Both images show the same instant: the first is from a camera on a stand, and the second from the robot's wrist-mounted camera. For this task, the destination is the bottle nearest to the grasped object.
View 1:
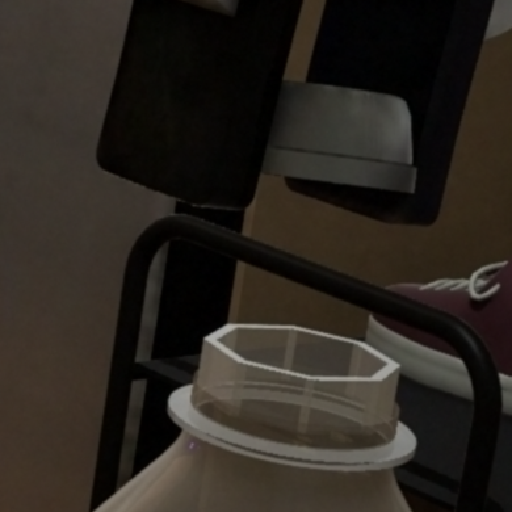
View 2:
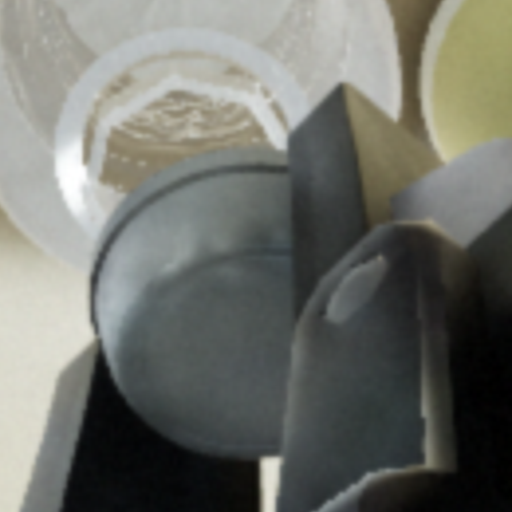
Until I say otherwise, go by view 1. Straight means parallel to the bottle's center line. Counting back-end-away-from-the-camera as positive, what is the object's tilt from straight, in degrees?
11 degrees

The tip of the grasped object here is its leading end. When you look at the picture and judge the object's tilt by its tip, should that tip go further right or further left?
The tip should go further left.

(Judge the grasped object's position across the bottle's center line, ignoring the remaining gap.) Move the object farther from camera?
No

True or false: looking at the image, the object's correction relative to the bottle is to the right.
True

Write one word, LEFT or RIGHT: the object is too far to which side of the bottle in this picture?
LEFT
